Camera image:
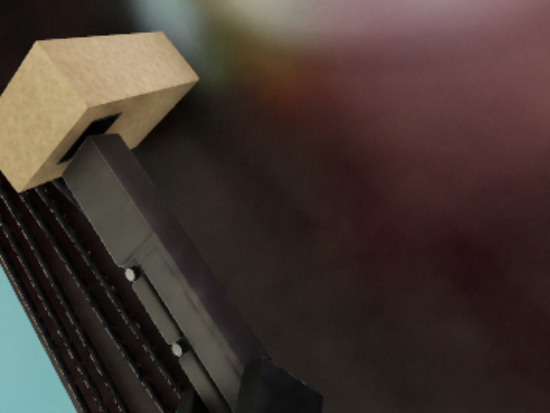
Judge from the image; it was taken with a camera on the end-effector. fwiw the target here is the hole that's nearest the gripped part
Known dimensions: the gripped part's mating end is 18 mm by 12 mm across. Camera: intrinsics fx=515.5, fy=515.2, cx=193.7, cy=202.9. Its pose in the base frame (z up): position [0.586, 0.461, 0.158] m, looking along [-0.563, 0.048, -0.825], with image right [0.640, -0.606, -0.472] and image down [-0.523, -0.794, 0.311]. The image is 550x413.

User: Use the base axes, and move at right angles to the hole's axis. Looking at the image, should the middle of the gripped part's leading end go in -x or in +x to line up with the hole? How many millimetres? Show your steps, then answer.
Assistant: Move right ≈ 2.6 mm, along [0.77, 0.01, -0.64]
Move away from the camera ≈ 0.2 mm, along [-0.64, -0.01, -0.77]
x: 2.6 × 0.77 + 0.2 × -0.64 = 1.9 mm
Answer: +x, 1.9 mm
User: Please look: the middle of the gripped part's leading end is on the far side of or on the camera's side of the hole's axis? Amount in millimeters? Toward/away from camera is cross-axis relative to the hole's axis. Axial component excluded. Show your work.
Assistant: Leading end at (88, 152), hole at (89, 138)
Gap along the axis ≈ 3.3 mm
Pushed straight in, it lands at (81, 143)
Its miss has a component of 0.2 px towards the camera
Scale that way ≈ 0.98 px/mm
Offset = 0.2 / 0.98 = 0.2 mm
Answer: camera's side, 0.2 mm
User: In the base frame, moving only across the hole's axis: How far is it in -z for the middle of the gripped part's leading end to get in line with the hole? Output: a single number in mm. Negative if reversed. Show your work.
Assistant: Move right ≈ 2.6 mm, along [0.77, 0.01, -0.64]
Move away from the camera ≈ 0.2 mm, along [-0.64, -0.01, -0.77]
z: 2.6 × -0.64 + 0.2 × -0.77 = -1.8 mm
Answer: 1.8
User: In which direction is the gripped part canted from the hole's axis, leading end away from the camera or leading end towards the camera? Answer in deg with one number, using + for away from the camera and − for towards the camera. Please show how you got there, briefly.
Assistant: If it were straight, the gripped part would be seen about 75° from end-on
It's seen about 65° from end-on
Its back end leans 75 - 65 = 10° towards the camera, so its leading end points away from the camera
Answer: 10
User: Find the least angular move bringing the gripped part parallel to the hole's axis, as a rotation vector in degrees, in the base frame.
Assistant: [11, 0, -3]
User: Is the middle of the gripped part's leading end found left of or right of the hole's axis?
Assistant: left
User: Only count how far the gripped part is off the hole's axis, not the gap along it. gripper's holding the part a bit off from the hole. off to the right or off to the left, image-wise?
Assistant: to the left
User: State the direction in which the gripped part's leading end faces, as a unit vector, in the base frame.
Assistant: [-0.08, 0.98, -0.19]
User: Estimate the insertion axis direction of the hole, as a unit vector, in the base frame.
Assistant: [-0.02, 1.00, 0.00]
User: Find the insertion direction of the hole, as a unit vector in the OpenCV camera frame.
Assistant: [-0.62, -0.79, 0.06]
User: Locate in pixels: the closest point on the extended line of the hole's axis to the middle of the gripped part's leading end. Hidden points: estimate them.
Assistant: (96, 147)
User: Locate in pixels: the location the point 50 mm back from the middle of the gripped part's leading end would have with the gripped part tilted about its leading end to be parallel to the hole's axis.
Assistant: (196, 291)
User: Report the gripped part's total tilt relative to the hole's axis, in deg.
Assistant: 12 deg
